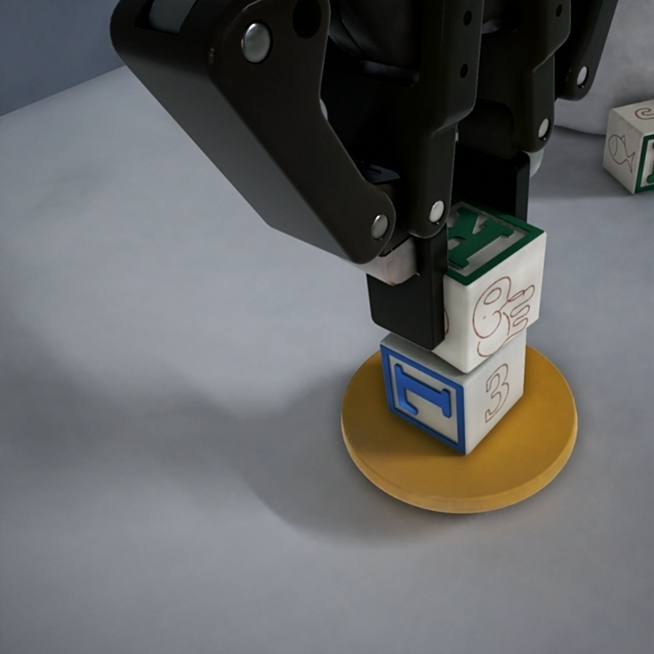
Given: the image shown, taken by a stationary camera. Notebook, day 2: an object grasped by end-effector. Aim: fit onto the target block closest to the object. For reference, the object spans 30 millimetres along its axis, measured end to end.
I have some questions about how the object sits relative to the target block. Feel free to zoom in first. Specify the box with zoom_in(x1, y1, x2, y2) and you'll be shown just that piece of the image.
zoom_in(340, 180, 590, 430)
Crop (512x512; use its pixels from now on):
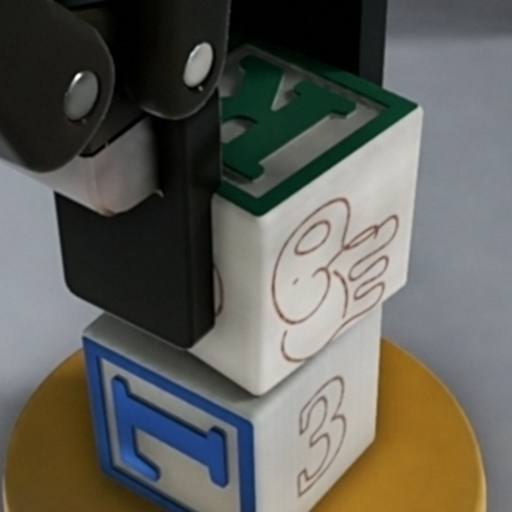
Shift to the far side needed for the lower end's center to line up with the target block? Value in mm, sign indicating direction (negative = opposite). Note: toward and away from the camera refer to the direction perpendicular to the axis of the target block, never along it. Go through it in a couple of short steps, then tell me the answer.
Lower end at [251, 290], target block at [229, 310]
Gap along the axis ≈ 0.6 mm
Pushed straight on, it lands at [251, 294]
Its miss has a component of 15.9 px to the far side
Scale that way ≈ 4.81 px/mm
Offset = 15.9 / 4.81 = 3.3 mm
Final answer: -3.3
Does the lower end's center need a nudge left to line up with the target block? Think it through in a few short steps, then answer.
Lower end at [251, 290], target block at [229, 310]
Gap along the axis ≈ 0.6 mm
Pushed straight on, it lands at [251, 294]
Its miss has a component of 21.9 px right
Scale that way ≈ 7.3 px/mm
Offset = 21.9 / 7.3 = 3.0 mm
Final answer: Yes
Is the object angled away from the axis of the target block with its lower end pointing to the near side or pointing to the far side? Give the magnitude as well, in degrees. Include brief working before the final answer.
If it were straight, the object would be seen about 48° from end-on
It's seen about 47° from end-on
Its upper end leans 48 - 47 = 1° to the near side, so its lower end points to the far side
Final answer: Far side, 1°
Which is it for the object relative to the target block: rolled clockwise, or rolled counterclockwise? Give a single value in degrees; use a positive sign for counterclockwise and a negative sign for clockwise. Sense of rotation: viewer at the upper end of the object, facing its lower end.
-7
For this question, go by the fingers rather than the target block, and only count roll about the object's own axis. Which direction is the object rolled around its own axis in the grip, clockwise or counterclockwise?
Clockwise
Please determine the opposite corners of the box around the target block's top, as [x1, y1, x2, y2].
[75, 216, 386, 422]
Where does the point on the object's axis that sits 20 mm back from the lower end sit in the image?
[251, 178]
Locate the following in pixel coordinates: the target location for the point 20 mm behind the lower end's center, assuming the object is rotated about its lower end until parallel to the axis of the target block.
[247, 176]
